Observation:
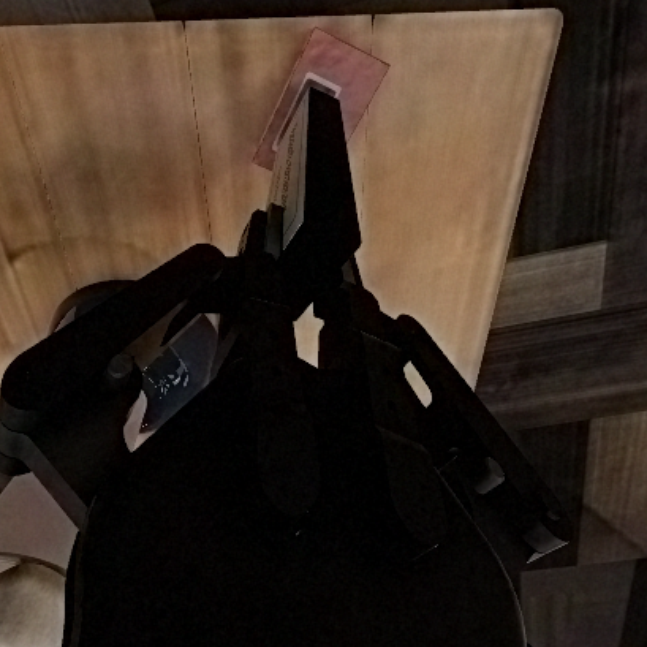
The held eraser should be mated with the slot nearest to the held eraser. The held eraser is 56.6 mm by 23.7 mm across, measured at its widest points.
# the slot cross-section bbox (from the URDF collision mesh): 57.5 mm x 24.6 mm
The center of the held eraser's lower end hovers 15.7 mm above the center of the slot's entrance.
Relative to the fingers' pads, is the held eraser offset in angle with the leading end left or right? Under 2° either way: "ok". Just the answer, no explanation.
ok
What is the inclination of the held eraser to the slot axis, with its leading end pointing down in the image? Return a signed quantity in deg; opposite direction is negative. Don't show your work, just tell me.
-13
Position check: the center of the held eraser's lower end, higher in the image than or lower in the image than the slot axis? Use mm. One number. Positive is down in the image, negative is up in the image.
1.6
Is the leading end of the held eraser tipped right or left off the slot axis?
right
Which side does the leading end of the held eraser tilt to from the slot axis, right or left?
right
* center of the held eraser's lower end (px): [306, 125]
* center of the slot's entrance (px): [305, 119]
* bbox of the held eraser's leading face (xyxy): [276, 85, 340, 161]
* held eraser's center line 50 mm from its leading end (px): [304, 162]
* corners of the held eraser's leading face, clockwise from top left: [309, 85], [340, 99], [304, 161], [276, 149]
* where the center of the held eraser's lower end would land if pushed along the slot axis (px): [305, 121]
